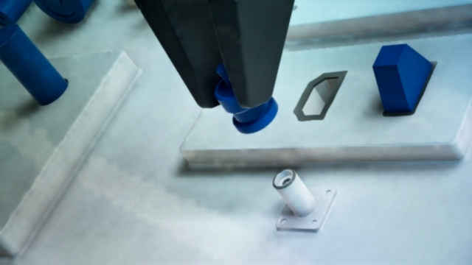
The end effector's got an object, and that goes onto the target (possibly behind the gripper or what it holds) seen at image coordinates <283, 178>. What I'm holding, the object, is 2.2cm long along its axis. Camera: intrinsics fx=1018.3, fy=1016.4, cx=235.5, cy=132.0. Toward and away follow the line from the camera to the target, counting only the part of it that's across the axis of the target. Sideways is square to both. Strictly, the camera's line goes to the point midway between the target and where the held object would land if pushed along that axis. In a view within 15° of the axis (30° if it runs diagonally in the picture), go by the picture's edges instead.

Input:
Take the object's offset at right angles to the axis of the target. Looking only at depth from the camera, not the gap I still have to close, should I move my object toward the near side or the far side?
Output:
Toward the far side.

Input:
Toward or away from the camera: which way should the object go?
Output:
Away from the camera

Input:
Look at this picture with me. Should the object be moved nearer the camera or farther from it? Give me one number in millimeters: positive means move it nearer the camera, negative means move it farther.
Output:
-2.4 mm

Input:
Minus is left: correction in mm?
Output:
-4.8 mm
